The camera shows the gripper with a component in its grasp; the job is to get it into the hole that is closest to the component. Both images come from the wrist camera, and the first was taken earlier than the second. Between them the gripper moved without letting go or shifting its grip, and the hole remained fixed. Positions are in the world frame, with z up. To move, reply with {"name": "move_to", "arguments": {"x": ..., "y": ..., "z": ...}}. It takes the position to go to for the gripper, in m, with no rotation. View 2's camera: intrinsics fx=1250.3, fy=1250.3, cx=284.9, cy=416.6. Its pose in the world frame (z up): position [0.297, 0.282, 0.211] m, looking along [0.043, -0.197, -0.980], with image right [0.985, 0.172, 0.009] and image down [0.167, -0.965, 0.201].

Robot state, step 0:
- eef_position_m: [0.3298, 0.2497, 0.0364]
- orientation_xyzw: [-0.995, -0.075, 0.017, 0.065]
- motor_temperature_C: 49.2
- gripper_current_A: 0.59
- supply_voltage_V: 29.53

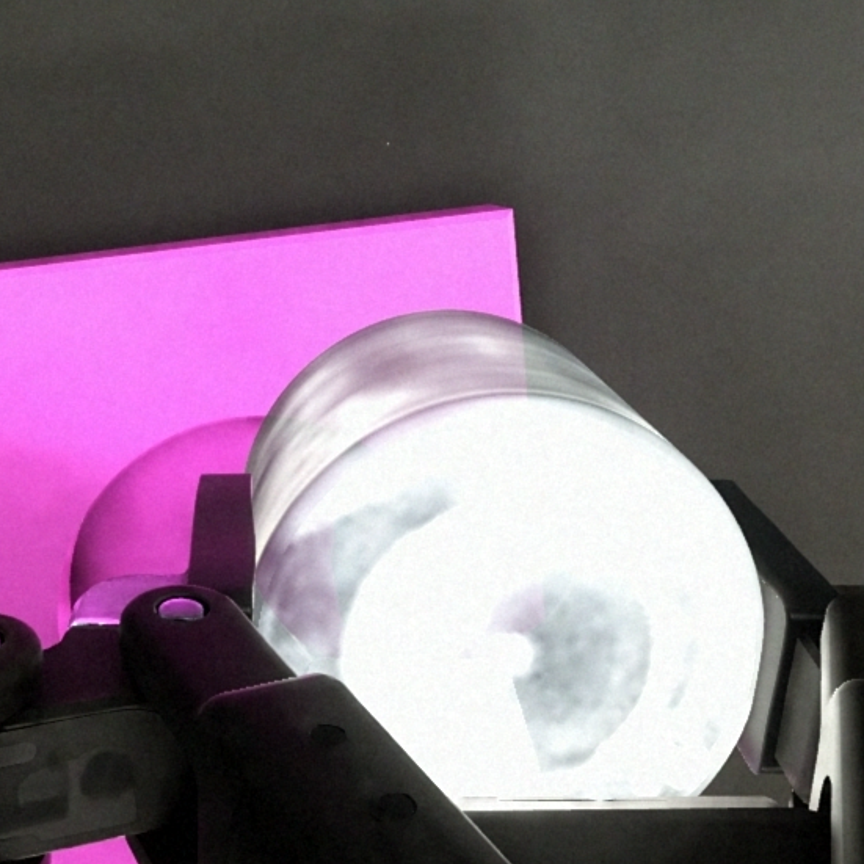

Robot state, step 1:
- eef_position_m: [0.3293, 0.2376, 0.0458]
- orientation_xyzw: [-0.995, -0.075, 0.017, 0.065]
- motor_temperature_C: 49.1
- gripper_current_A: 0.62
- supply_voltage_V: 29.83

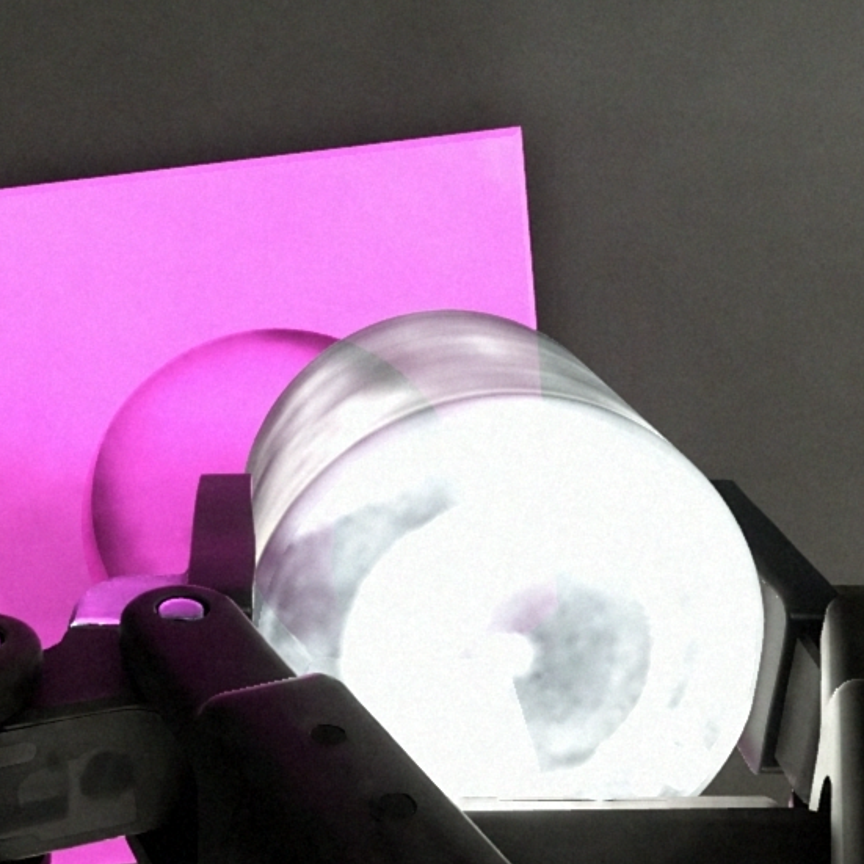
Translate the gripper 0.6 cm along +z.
{"name": "move_to", "arguments": {"x": 0.3293, "y": 0.2376, "z": 0.0518}}
